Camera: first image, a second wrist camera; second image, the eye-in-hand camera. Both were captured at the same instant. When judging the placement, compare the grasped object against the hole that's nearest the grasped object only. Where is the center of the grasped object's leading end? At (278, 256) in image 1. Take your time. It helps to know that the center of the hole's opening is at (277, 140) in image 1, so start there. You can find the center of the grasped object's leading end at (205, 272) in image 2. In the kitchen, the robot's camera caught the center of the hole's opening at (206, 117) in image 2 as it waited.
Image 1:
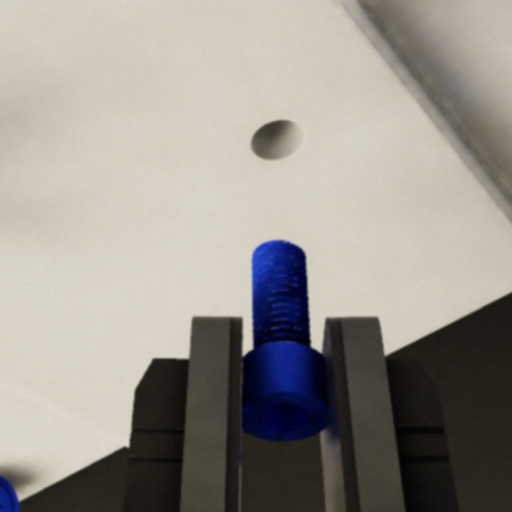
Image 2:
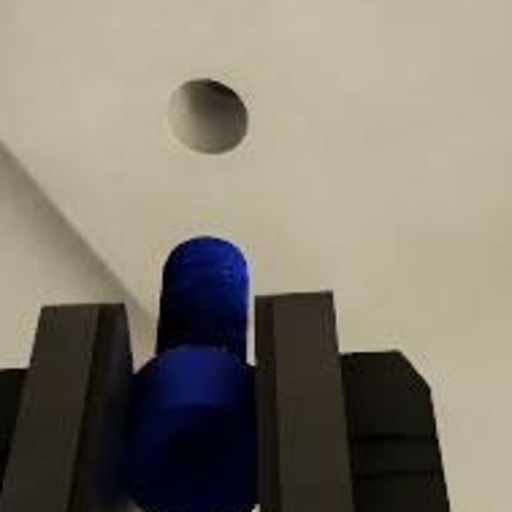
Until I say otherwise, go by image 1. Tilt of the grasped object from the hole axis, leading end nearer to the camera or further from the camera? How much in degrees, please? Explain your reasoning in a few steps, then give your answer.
Leading end at (278, 256)
20 mm back along its center line: (282, 365)
If it were straight, that would be at (307, 366)
The difference has a component of 4.6 px nearer to the camera
At about 3.87 px/mm, that's 4.6 / 3.87 = 1.2 mm
Its tail end leans asin(1.2 / 20) = 3° that way, so its leading end points further from the camera
Answer: further, 3°

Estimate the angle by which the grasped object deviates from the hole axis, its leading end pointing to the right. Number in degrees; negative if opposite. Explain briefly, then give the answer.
Leading end at (278, 256)
20 mm back along its center line: (282, 365)
If it were straight, that would be at (307, 366)
The difference has a component of 23.6 px to the left
At about 7.24 px/mm, that's 23.6 / 7.24 = 3.3 mm
Its tail end leans asin(3.3 / 20) = 9° that way, so its leading end points to the right
Answer: 9

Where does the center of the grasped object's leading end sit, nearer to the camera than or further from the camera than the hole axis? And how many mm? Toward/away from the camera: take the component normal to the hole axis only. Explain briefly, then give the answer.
Image 1: leading end at (278, 256), hole at (277, 140)
Image 2: leading end at (205, 272), hole at (206, 117)
Let g be the gap along the axis, d the offset away from image 1's camera, and s the offset to the right in image 1
s ≈ -4.7 mm
In image 1 it looks 16.6 mm out along the axis: 0.71 g + 0.7 d + 0.01 s = 16.6
In image 2 it looks 13.4 mm out along the axis: 0.5 g - 0.68 d + 0.53 s = 13.4
Solving: g = 26.9 mm, d = -3.6 mm
Answer: nearer, 3.6 mm

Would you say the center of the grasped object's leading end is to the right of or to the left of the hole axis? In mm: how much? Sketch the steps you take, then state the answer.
Leading end at (278, 256), hole at (277, 140)
Gap along the axis ≈ 26.9 mm
Pushed straight in, it lands at (246, 134)
Its miss has a component of 28.1 px to the left
Scale that way ≈ 5.97 px/mm
Offset = 28.1 / 5.97 = 4.7 mm
Answer: left, 4.7 mm
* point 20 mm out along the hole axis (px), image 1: (302, 228)
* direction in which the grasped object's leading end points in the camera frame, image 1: [0.00, -0.77, 0.63]
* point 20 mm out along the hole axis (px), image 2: (165, 211)
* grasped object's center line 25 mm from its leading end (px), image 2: (196, 441)
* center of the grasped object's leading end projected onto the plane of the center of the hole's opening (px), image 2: (256, 138)
